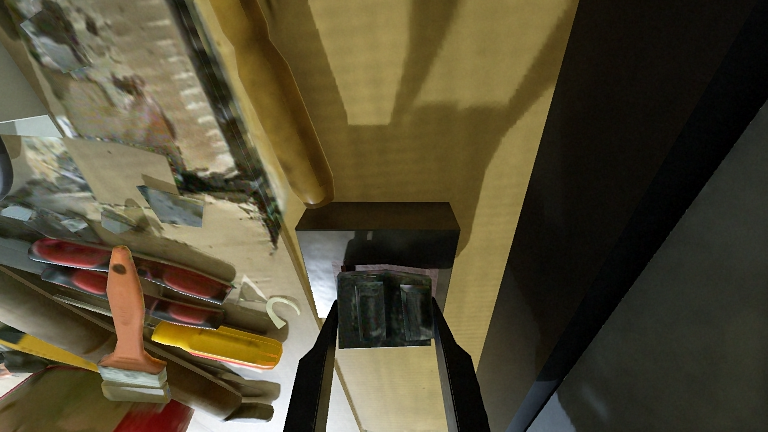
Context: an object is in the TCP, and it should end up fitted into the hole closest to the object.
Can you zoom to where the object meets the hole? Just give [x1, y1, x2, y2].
[280, 190, 450, 360]
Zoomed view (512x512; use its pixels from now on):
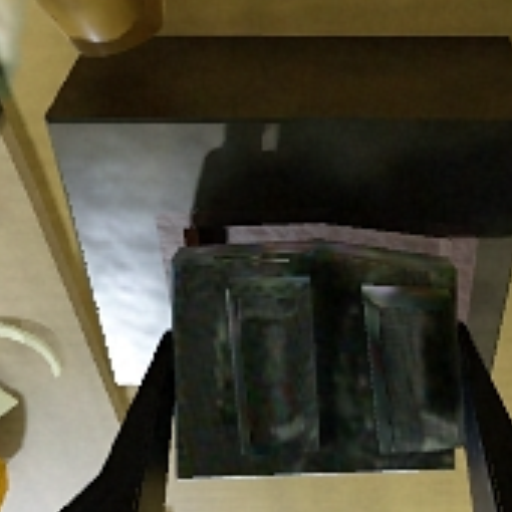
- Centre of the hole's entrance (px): (317, 297)
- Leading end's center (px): (315, 343)
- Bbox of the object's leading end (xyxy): [180, 238, 448, 450]
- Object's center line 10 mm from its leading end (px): (315, 365)
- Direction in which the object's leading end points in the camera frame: [0.01, -0.04, 1.00]
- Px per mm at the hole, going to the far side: 3.1
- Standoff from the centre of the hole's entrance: 12.0 mm
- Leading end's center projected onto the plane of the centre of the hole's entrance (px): (316, 296)
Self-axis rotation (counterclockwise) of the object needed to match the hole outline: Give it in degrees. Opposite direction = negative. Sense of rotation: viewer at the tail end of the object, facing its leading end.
-1
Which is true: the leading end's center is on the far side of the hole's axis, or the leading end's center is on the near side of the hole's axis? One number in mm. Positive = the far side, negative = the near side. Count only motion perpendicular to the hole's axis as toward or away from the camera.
-0.3
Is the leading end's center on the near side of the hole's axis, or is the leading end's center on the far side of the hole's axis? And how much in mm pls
0.3 mm to the near side
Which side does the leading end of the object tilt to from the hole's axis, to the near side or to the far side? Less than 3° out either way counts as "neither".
Far side
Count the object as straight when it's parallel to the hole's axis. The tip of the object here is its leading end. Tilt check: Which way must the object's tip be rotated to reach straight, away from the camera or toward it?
The tip must be rotated 31° toward the camera.
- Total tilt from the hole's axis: 31°
